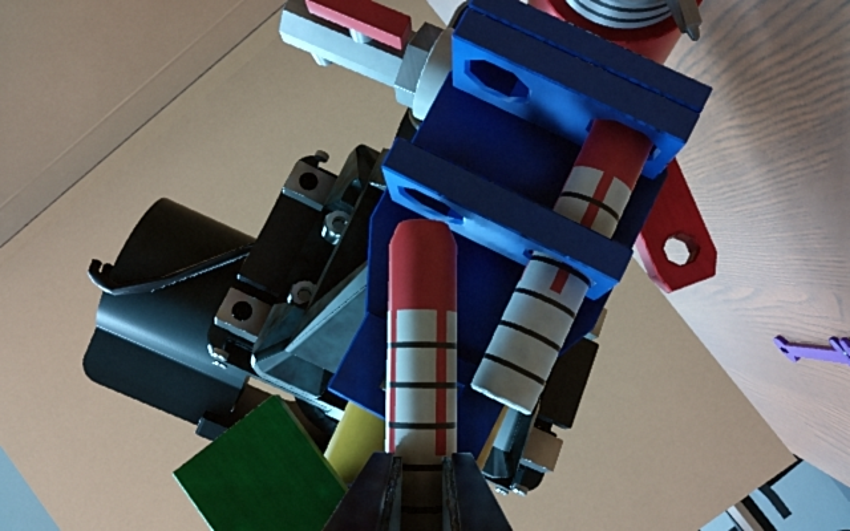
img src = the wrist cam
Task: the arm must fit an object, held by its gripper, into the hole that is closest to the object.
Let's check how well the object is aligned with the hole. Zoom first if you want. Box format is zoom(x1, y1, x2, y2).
zoom(190, 130, 550, 490)
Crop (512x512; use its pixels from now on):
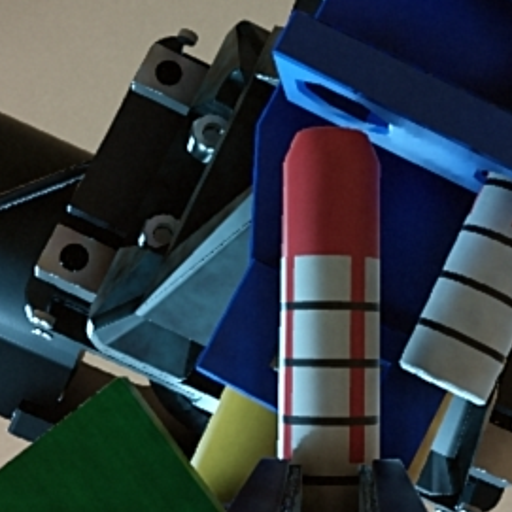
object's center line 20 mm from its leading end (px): (330, 347)
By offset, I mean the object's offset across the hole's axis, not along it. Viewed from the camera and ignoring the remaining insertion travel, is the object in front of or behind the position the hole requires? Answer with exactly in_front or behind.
in_front
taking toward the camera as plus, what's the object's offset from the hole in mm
+6.6 mm
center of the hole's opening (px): (344, 107)
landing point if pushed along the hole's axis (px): (351, 94)
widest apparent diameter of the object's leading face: 83 px
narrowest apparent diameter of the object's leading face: 17 px
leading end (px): (332, 132)
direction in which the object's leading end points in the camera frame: [0.01, -0.99, 0.15]
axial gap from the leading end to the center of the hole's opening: 4.1 mm
